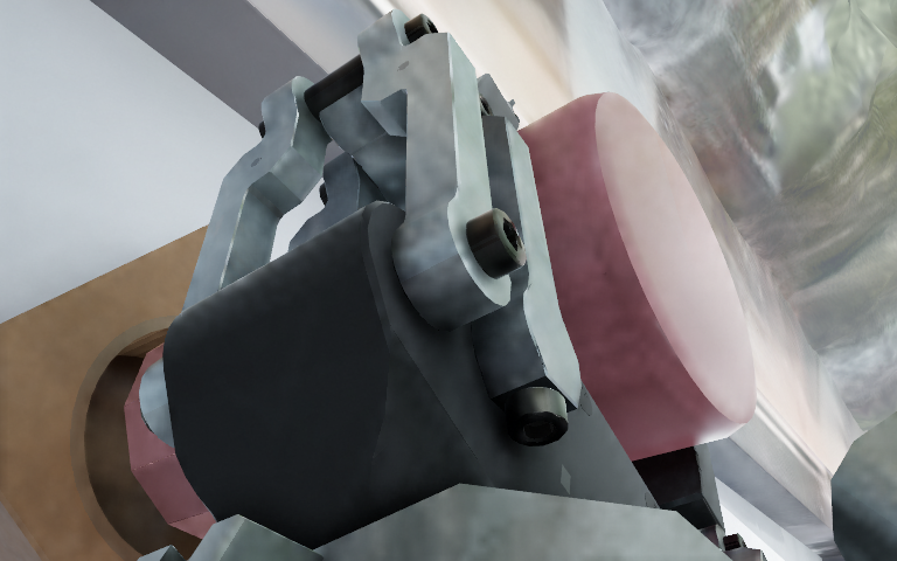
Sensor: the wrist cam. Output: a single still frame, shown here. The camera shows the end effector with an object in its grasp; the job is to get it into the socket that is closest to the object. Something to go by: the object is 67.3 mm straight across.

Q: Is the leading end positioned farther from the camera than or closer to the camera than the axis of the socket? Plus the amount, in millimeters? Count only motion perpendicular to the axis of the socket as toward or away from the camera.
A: Farther, 0.4 mm
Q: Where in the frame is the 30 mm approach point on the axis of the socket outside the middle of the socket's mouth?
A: (275, 418)
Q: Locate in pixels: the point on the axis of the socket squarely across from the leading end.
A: (227, 434)
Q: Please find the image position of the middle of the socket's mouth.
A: (201, 442)
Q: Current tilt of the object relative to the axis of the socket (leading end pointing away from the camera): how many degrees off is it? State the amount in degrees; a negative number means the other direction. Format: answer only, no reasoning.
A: 1
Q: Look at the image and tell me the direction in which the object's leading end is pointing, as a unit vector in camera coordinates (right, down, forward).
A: [-0.79, 0.35, 0.51]
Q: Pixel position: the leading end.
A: (227, 430)
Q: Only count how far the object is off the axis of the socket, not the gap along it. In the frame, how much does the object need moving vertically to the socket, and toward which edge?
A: 1.0 mm, toward the bottom edge
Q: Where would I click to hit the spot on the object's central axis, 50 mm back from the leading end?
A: (359, 378)
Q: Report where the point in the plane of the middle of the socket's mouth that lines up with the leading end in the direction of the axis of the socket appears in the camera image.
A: (201, 438)
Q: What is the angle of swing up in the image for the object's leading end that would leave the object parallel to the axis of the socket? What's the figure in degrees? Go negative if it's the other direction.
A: 2
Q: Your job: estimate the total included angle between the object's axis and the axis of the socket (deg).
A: 3°
